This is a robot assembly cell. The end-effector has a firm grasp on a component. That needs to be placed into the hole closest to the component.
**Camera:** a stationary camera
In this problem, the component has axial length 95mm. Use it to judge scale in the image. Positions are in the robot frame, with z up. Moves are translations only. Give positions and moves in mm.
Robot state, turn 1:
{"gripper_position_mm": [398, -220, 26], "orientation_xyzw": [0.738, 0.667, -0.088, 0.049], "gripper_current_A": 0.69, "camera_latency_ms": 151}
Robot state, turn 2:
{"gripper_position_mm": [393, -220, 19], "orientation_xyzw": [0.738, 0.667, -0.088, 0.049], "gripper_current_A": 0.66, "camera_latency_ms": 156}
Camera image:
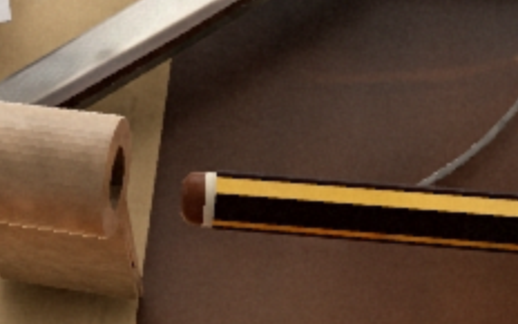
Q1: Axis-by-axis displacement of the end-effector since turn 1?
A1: [-5, 0, -7]
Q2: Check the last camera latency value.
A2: 156 ms
